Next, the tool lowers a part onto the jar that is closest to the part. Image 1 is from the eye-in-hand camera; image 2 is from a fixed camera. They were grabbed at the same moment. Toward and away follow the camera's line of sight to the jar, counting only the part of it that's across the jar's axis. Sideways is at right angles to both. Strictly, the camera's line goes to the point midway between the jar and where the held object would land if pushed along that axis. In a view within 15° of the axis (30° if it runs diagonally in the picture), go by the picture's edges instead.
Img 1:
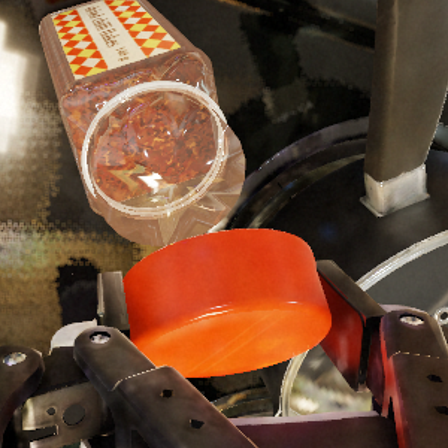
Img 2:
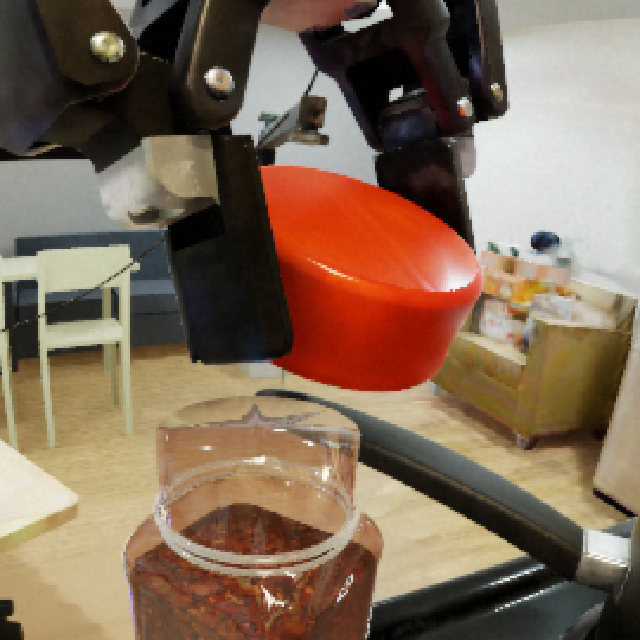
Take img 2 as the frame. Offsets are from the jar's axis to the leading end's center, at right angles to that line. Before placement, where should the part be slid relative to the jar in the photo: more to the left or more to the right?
It should be slid more to the left.
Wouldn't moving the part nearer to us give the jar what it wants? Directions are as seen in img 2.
No
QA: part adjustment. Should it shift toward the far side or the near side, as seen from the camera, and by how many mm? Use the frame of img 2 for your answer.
Far side, 7.0 mm
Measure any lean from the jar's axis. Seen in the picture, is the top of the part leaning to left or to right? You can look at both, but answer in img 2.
right
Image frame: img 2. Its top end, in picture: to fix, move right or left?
left
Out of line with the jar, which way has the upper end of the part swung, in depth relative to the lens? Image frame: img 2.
Toward the lens
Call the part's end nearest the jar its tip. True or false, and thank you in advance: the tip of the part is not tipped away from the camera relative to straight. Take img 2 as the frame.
False
